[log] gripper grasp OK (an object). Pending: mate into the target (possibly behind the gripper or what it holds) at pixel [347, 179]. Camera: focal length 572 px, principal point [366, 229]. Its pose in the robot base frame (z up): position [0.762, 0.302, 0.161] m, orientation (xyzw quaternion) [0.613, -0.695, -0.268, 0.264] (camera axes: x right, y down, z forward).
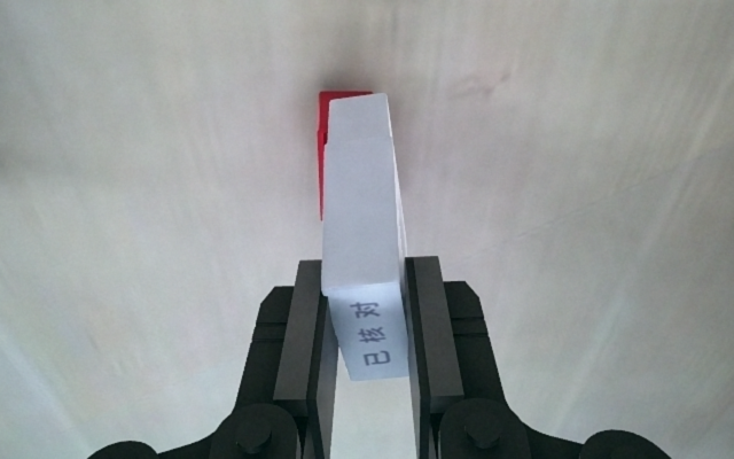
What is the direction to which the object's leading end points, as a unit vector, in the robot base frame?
[0.02, -0.02, -1.00]
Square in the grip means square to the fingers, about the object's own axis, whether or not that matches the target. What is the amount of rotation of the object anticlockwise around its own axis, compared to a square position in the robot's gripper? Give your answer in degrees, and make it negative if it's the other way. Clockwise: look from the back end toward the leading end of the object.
6
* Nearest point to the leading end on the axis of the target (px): [347, 198]
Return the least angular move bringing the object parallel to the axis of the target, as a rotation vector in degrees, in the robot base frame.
[1, 1, 0]
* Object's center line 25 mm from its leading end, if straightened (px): [370, 209]
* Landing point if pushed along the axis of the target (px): [365, 131]
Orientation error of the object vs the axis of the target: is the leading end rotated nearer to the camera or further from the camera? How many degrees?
1° nearer
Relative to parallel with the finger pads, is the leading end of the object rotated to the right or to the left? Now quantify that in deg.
1° left
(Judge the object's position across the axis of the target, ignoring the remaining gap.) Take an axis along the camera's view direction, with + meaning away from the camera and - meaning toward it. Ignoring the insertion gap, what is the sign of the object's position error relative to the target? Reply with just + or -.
-
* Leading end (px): [367, 149]
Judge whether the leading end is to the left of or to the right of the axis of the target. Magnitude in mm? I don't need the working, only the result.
6.1 mm right
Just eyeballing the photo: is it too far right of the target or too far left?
It's too far right.
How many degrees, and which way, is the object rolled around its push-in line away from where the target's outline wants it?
10° counterclockwise.
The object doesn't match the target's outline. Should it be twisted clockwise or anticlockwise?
clockwise
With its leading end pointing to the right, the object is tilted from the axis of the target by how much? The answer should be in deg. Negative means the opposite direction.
1
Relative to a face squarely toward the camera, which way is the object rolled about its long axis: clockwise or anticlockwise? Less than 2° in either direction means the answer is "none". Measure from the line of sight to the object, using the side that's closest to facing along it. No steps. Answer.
Anticlockwise
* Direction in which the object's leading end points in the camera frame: [-0.02, -0.71, 0.70]
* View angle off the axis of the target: 39°
